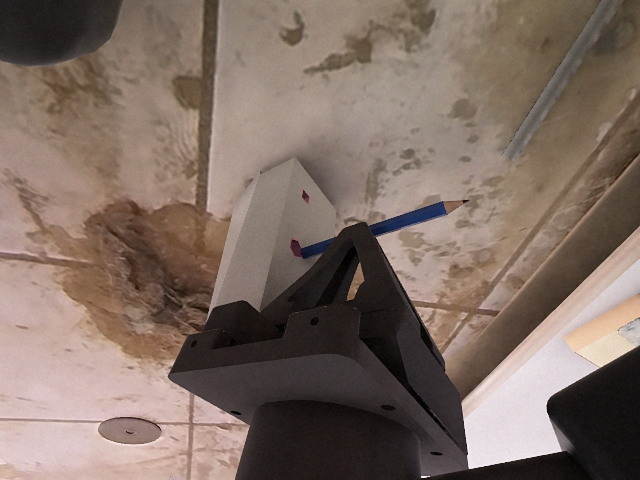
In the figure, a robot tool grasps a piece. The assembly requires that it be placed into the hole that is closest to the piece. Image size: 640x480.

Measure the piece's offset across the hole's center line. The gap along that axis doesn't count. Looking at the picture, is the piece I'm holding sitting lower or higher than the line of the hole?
lower
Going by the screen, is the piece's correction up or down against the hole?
The correction is up on the screen.
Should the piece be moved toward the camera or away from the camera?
toward the camera
